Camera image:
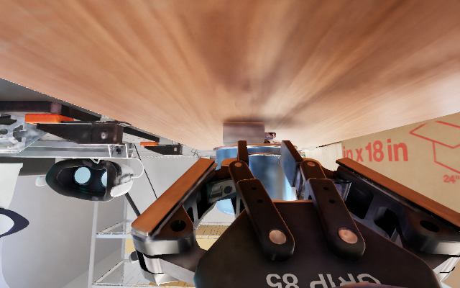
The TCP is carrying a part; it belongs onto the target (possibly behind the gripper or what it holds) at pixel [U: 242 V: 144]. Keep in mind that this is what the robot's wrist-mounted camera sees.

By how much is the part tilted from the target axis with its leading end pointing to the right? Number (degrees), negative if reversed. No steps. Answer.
-1

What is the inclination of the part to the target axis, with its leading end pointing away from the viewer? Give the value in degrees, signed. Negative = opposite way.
0
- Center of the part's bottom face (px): [254, 148]
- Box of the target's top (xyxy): [222, 142, 264, 145]
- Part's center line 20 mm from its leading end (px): [254, 165]
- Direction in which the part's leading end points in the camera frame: [-0.01, -0.99, 0.12]
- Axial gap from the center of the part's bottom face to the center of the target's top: 5.2 mm
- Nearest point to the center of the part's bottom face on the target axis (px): [242, 148]
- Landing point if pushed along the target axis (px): [254, 143]
